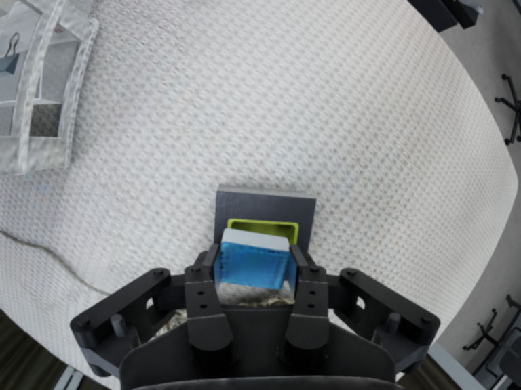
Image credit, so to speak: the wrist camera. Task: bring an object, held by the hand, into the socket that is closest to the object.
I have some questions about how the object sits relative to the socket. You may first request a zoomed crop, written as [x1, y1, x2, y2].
[150, 170, 310, 330]
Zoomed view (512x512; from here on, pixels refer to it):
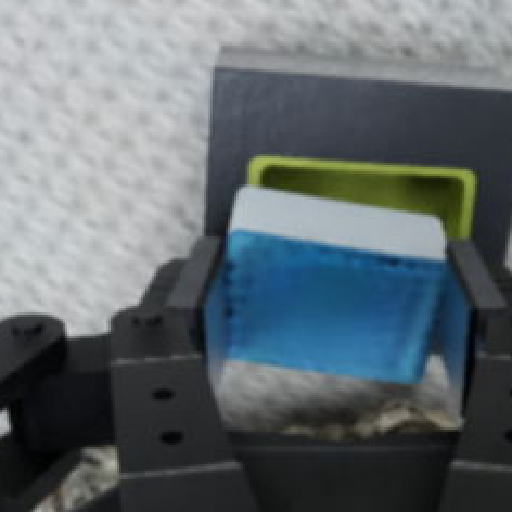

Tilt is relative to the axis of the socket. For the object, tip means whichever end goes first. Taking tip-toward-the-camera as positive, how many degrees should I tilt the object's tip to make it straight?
-8 degrees

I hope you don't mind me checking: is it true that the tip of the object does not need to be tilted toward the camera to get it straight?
Yes

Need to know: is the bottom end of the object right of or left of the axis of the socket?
left

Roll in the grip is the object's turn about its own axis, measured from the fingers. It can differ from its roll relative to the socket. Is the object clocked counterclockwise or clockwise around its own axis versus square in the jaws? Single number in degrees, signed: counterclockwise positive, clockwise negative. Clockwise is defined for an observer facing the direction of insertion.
-10

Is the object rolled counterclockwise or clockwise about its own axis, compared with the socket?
clockwise

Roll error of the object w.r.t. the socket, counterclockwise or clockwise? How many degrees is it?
5° clockwise

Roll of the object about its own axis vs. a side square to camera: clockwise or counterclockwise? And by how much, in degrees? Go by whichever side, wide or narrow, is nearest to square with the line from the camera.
11° clockwise

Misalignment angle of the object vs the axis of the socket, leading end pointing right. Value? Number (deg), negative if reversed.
8
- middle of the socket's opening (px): [360, 243]
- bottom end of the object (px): [330, 261]
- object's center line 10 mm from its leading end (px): [331, 288]
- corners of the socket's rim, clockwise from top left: [261, 164], [470, 176], [448, 312], [251, 306]
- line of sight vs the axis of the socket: 24°
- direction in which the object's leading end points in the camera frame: [-0.03, -0.35, 0.94]
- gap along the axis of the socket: 7 mm
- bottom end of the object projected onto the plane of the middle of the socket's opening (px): [327, 248]
